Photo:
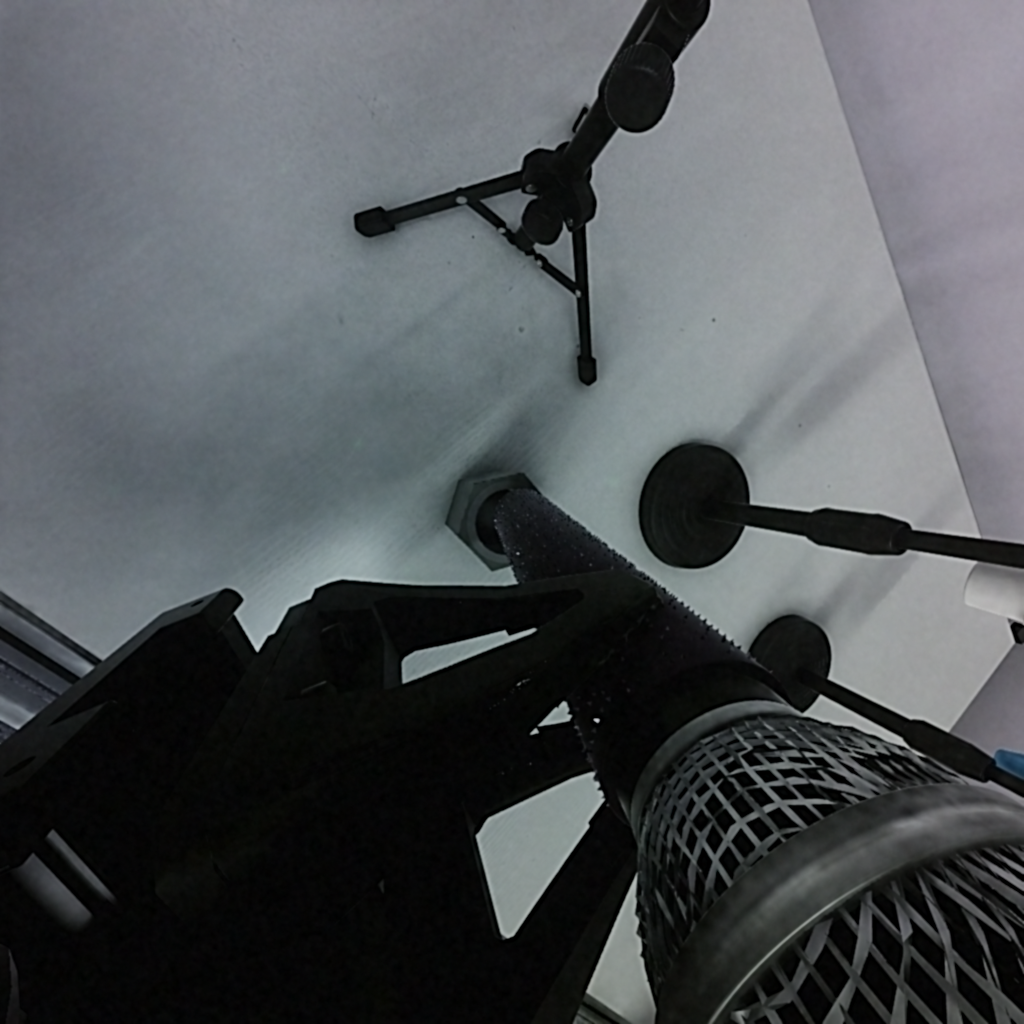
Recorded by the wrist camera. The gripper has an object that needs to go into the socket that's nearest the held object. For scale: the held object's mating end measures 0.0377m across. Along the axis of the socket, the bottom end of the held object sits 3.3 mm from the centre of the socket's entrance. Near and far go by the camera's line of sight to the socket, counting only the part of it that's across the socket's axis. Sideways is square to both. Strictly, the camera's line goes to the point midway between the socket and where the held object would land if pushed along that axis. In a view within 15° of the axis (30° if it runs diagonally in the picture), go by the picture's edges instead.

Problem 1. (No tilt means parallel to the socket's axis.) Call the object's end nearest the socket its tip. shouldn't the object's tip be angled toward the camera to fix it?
yes

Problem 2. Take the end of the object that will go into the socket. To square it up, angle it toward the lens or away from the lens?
Toward the lens

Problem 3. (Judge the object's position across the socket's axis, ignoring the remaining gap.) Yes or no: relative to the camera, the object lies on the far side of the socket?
Yes

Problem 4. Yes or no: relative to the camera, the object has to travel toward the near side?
Yes

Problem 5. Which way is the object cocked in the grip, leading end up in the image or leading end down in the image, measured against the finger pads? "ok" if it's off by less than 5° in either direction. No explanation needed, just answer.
ok
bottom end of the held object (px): (521, 515)
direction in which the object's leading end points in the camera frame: [-0.16, -0.24, 0.96]
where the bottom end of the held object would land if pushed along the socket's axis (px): (519, 514)
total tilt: 11°
